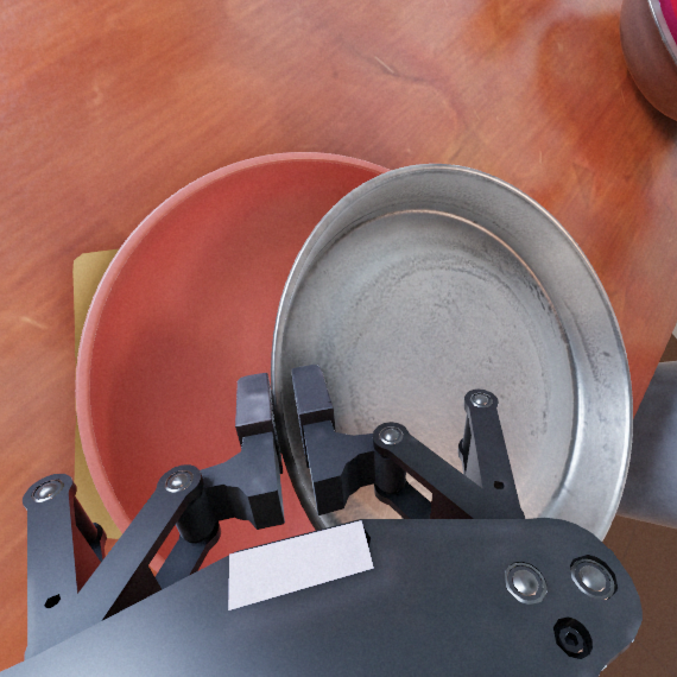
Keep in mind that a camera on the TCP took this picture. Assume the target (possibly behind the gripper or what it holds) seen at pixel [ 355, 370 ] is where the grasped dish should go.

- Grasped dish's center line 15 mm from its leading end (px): (482, 375)
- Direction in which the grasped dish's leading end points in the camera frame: [-0.48, 0.18, 0.86]
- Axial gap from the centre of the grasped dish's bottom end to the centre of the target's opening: 6.6 mm
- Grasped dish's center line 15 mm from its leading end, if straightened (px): (480, 376)
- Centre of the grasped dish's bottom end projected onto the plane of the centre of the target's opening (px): (444, 381)
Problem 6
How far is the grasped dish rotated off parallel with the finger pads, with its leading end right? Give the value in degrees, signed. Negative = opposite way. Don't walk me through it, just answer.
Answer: -17
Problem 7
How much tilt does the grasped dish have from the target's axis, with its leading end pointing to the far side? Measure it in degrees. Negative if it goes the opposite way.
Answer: -4
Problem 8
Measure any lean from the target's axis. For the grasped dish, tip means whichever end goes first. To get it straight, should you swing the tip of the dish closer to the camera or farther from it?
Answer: farther
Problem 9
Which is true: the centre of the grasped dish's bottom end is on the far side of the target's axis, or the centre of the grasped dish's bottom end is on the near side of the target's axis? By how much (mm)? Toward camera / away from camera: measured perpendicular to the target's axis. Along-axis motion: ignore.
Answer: Far side, 34.0 mm
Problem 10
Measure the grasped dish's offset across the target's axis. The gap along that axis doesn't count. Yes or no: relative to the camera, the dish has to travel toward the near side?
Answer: Yes
